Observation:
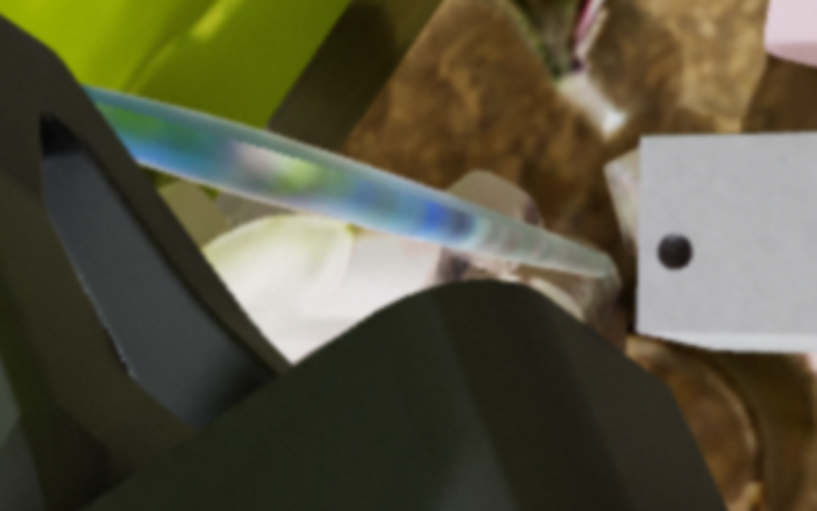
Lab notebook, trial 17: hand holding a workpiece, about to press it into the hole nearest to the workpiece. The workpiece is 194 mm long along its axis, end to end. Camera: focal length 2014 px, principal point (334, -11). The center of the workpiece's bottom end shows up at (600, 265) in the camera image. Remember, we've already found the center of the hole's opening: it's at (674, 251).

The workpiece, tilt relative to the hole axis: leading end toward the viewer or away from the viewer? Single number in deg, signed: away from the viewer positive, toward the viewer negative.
1

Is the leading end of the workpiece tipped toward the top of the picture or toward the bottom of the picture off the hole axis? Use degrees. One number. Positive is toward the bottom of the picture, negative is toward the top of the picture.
0
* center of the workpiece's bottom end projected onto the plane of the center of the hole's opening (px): (671, 286)
